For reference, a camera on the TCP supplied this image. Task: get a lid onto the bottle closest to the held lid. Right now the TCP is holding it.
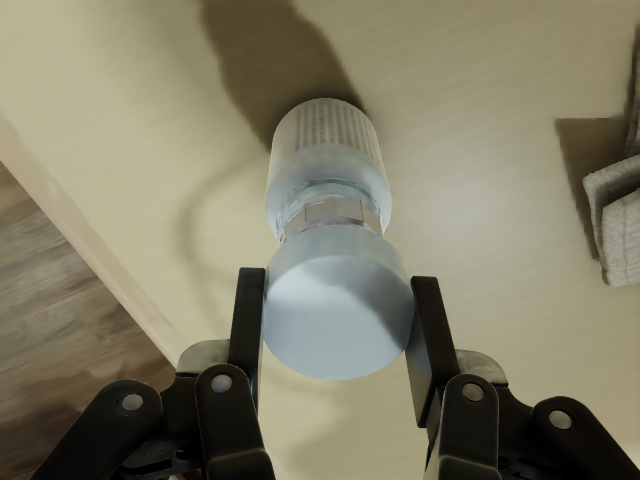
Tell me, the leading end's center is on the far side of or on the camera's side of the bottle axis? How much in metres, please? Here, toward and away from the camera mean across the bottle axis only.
Camera's side, 0.0089 m

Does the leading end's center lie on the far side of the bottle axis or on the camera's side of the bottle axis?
Camera's side

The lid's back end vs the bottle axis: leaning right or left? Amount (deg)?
0°

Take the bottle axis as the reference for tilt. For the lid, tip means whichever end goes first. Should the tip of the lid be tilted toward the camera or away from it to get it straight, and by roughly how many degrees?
Toward the camera, 3°

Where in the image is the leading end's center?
(335, 288)

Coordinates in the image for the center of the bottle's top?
(333, 262)

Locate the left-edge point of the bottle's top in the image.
(278, 265)

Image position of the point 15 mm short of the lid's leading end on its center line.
(338, 319)

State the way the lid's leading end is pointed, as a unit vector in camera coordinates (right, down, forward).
[-0.02, -0.50, 0.86]

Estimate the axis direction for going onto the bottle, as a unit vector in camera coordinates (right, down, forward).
[-0.02, -0.55, 0.83]

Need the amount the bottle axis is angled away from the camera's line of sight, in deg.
36°

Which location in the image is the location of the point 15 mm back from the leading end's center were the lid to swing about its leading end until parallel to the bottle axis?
(338, 321)

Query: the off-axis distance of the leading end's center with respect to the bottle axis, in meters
0.0089 m
